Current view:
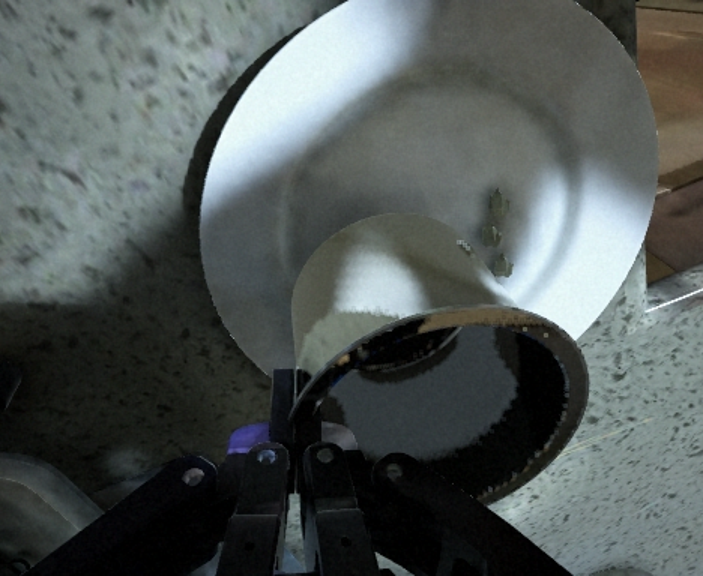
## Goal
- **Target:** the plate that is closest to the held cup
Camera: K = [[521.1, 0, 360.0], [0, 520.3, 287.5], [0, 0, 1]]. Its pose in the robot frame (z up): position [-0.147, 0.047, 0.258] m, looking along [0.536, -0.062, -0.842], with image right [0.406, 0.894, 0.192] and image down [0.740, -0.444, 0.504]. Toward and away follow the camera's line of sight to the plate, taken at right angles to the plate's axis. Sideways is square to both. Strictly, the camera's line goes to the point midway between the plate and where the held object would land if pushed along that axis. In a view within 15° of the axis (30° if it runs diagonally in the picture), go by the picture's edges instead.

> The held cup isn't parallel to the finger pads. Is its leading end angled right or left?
left
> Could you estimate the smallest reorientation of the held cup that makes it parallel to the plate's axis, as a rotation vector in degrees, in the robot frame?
[-1, -1, 0]
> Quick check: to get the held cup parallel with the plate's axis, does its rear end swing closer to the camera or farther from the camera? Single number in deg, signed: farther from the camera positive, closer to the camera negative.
-1
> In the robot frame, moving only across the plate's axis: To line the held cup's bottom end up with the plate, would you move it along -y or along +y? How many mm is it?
+y, 33.4 mm
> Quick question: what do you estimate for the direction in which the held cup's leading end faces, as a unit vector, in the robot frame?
[-0.03, 0.01, -1.00]
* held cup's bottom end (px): [385, 296]
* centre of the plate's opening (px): [440, 248]
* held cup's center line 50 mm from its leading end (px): [416, 368]
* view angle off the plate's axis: 33 degrees
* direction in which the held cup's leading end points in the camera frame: [-0.19, -0.53, 0.83]
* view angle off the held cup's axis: 36 degrees
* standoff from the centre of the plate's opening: 17.2 mm
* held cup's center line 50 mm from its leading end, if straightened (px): [416, 365]
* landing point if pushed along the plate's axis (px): [377, 278]
